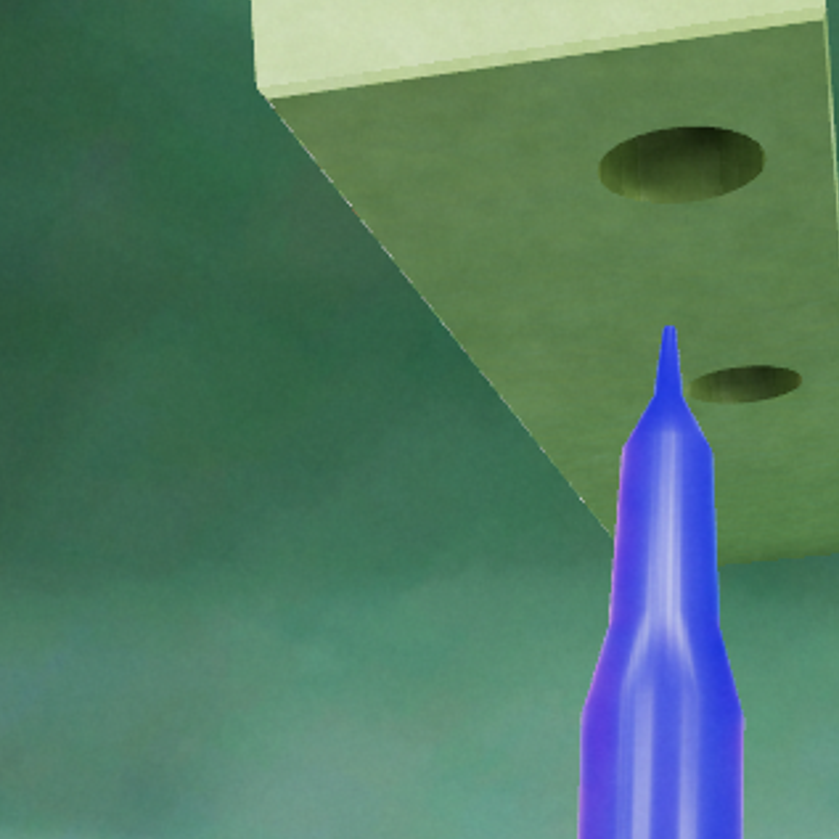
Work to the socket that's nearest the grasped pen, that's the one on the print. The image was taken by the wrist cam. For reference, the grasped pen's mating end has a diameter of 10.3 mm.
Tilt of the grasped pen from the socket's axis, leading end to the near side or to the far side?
Far side
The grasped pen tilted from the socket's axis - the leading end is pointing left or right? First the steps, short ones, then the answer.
Leading end at (669, 328)
30 mm back along its center line: (661, 762)
If it were straight, that would be at (702, 773)
The difference has a component of 38.7 px left
At about 15.4 px/mm, that's 38.7 / 15.4 = 2.5 mm
Its rear end leans asin(2.5 / 30) = 5° that way, so its leading end points right
Final answer: Right
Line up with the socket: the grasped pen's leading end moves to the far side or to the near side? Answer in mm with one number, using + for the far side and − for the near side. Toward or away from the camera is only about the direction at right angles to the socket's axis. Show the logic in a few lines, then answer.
Leading end at (669, 328), socket at (681, 166)
Gap along the axis ≈ 13.2 mm
Pushed straight in, it lands at (655, 135)
Its miss has a component of 33.2 px to the near side
Scale that way ≈ 6.63 px/mm
Offset = 33.2 / 6.63 = 5.0 mm
Final answer: 5.0
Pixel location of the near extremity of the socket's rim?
(679, 126)
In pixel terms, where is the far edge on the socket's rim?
(683, 202)
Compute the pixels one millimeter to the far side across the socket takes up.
6.3
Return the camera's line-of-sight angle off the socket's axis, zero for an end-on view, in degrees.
66
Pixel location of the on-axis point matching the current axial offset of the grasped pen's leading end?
(695, 351)
